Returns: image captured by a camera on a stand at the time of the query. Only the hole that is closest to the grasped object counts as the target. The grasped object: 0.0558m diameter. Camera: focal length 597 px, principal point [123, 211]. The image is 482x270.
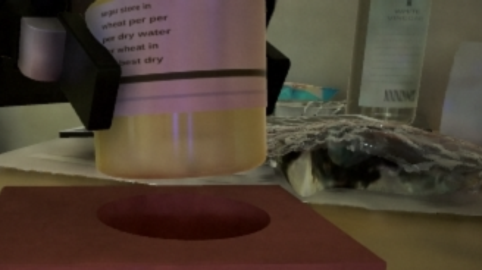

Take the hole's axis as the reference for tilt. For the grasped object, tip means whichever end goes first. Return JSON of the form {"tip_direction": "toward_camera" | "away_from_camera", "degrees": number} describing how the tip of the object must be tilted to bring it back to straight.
{"tip_direction": "away_from_camera", "degrees": 6}

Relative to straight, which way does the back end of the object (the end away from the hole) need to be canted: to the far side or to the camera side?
Camera side

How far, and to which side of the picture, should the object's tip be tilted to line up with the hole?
5° to the left

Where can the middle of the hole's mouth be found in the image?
[182, 213]

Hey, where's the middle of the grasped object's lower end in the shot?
[180, 170]

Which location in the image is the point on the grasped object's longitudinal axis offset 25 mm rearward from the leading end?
[177, 93]

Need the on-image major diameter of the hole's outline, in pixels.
175

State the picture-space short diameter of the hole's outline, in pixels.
46

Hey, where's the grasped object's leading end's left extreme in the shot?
[100, 174]

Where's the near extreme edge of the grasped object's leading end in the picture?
[179, 180]

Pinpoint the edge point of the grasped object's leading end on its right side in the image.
[262, 166]

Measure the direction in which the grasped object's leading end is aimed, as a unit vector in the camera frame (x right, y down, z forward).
[0.06, 0.98, 0.16]

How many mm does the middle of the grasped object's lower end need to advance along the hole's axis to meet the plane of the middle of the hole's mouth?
15 mm

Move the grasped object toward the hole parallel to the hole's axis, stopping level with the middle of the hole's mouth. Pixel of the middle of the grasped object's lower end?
[178, 215]

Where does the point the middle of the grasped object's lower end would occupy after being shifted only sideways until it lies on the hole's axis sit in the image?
[184, 169]
